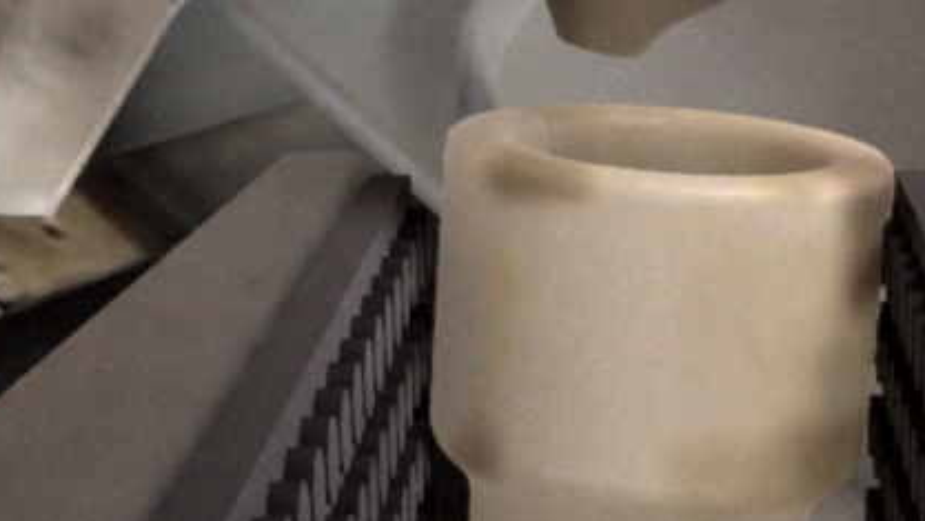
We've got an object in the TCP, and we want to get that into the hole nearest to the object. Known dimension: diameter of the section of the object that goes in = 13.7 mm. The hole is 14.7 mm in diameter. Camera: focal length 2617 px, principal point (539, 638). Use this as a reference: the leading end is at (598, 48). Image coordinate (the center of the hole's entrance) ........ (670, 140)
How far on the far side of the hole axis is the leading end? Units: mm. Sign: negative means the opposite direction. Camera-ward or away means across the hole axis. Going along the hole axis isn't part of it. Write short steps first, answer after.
Leading end at (598, 48), hole at (670, 140)
Gap along the axis ≈ 4.6 mm
Pushed straight in, it lands at (591, 149)
Its miss has a component of 15.5 px nearer to the camera
Scale that way ≈ 3.68 px/mm
Offset = 15.5 / 3.68 = 4.2 mm
Answer: -4.2
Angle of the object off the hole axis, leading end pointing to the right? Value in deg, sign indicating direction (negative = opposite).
-9
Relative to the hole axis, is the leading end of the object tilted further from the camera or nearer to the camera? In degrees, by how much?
Further, 4°
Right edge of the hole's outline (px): (831, 152)
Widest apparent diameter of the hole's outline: 321 px
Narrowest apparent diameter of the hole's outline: 55 px
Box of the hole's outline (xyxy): [511, 112, 831, 172]
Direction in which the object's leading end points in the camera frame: [-0.22, 0.89, 0.41]
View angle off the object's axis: 78°
